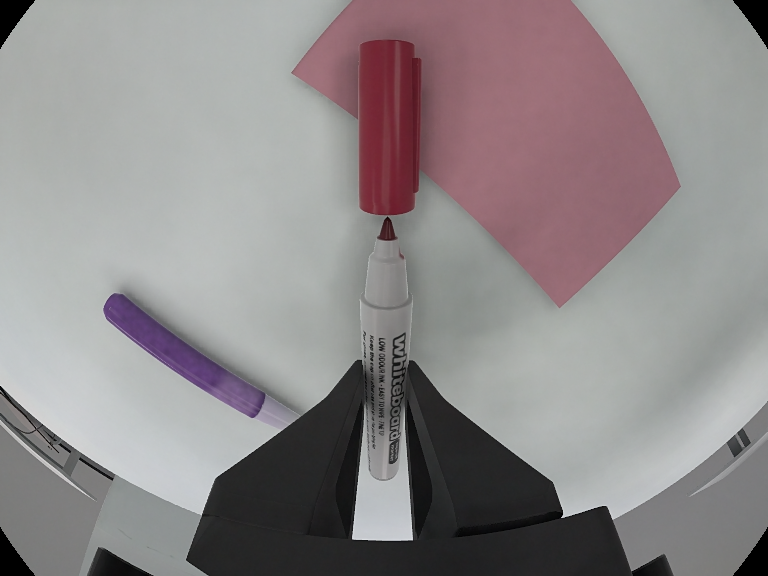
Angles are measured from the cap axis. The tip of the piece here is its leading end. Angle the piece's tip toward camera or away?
toward

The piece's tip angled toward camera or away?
away

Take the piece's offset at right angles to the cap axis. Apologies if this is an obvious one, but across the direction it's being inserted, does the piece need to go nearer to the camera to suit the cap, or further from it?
further
